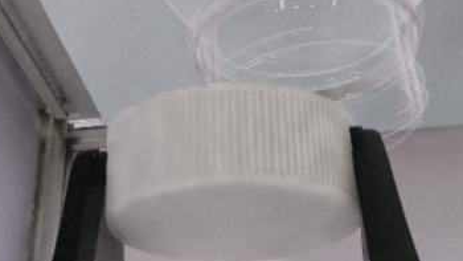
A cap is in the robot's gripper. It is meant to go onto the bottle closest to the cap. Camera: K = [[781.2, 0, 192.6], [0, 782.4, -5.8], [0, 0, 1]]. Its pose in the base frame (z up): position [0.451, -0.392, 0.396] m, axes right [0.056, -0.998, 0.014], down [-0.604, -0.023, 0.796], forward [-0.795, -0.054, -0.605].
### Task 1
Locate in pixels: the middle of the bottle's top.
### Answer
[314, 123]

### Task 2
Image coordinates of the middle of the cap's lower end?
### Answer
[230, 138]

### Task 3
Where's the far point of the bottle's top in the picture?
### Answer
[314, 169]

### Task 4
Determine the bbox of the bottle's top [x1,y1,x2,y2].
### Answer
[210, 67, 424, 168]

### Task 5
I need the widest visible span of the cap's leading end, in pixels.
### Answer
247

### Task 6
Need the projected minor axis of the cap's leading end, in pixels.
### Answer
102

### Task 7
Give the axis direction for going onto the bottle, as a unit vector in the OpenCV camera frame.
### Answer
[-0.01, -0.80, 0.60]

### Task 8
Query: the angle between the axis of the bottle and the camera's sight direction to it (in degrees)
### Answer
63

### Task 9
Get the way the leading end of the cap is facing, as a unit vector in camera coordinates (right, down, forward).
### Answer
[-0.01, -0.83, 0.56]

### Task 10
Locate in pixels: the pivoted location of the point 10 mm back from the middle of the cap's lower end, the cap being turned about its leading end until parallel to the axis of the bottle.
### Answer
[233, 192]

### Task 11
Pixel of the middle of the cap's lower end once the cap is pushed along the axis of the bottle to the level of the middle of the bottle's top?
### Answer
[230, 126]

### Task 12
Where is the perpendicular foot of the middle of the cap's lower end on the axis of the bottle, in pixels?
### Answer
[316, 135]

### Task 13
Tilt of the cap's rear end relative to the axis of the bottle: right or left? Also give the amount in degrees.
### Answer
1° left

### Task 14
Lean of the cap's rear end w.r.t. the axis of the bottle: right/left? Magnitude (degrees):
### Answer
1° left

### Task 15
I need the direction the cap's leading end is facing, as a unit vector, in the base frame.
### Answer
[0.06, 0.00, -1.00]

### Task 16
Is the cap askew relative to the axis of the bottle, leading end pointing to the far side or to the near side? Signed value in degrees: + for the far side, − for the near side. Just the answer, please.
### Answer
-3

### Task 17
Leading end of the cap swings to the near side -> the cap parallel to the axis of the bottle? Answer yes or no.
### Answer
No

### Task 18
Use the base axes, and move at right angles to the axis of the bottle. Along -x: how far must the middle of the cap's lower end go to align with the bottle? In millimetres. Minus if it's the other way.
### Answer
-1

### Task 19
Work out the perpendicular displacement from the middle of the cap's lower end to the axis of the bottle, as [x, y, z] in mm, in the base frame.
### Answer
[1.4, -14.8, 0.0]
